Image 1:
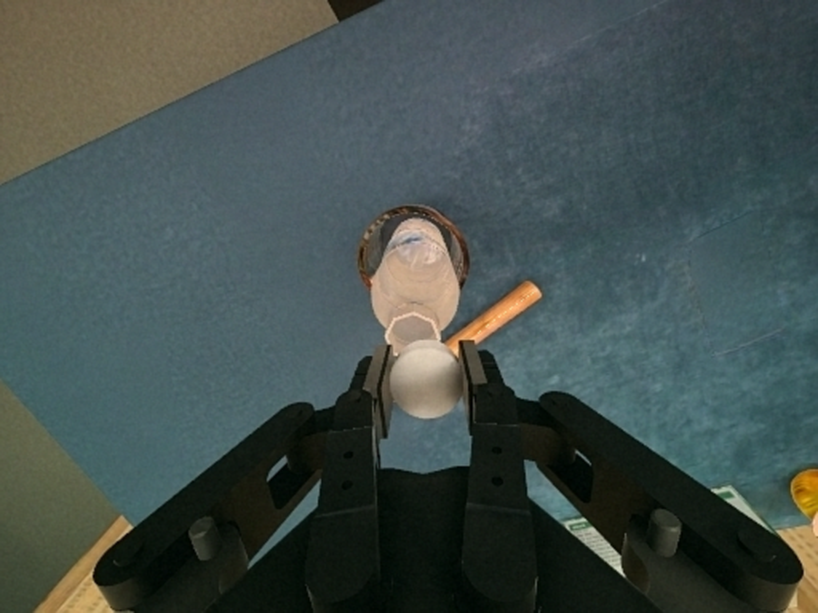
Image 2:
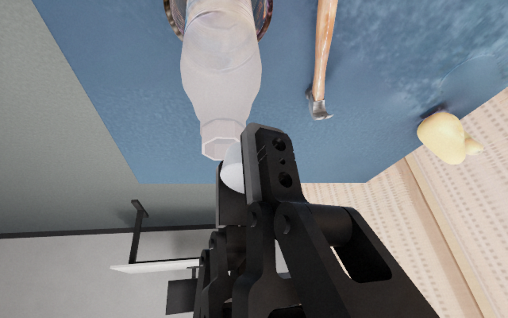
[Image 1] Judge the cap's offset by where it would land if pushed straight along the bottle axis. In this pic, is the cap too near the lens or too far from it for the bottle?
Too far
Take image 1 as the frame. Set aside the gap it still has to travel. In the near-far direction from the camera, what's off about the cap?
It's too far from the camera.
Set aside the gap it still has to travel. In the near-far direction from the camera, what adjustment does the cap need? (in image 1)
Move it nearer the camera.
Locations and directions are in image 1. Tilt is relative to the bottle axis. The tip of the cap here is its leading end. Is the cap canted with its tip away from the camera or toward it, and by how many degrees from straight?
Tip away from the camera, 15°
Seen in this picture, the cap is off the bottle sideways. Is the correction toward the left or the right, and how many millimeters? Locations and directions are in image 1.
Toward the left, 6.5 mm
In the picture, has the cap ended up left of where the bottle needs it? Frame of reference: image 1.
No
